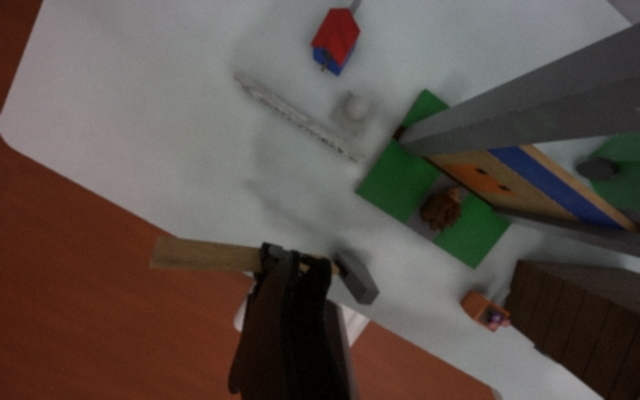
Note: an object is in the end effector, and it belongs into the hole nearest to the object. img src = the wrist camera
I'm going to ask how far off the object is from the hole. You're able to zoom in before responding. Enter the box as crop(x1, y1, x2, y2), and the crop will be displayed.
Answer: crop(300, 220, 400, 320)
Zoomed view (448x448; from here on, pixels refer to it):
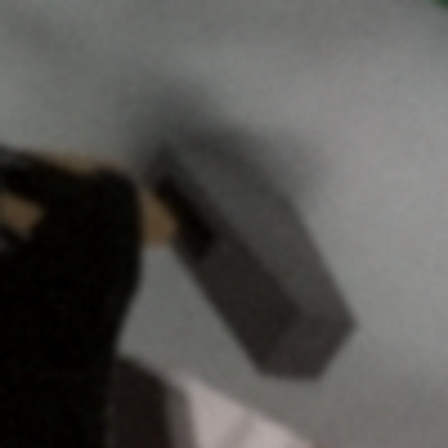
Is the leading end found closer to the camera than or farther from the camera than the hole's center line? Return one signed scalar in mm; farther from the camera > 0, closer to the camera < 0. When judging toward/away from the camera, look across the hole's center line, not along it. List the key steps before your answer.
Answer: Leading end at (143, 202), hole at (181, 215)
Gap along the axis ≈ 21.8 mm
Pushed straight in, it lands at (203, 218)
Its miss has a component of 21.6 px closer to the camera
Scale that way ≈ 2.9 px/mm
Offset = 21.6 / 2.9 = 7.4 mm
Final answer: -7.4
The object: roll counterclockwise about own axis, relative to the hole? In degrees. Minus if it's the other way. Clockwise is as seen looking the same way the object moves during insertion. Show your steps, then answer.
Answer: Across its leading end, its midline runs from (136, 214) to (149, 190)
Matched to the hole, that would run from (136, 214) to (150, 190)
So it's rolled about 1° counterclockwise
Final answer: 1
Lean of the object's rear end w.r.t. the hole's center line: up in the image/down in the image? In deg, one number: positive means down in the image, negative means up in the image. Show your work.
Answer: Leading end at (143, 202)
10 mm back along its center line: (112, 200)
If it were straight, that would be at (113, 194)
The difference has a component of 5.3 px down in the image
At about 4.49 px/mm, that's 5.3 / 4.49 = 1.2 mm
Its rear end leans asin(1.2 / 10) = 7° that way, so its leading end points up in the image
Final answer: 7
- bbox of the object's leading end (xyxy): [111, 159, 178, 249]
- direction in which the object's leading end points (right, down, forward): [0.75, 0.27, 0.60]
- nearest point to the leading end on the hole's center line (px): (122, 199)
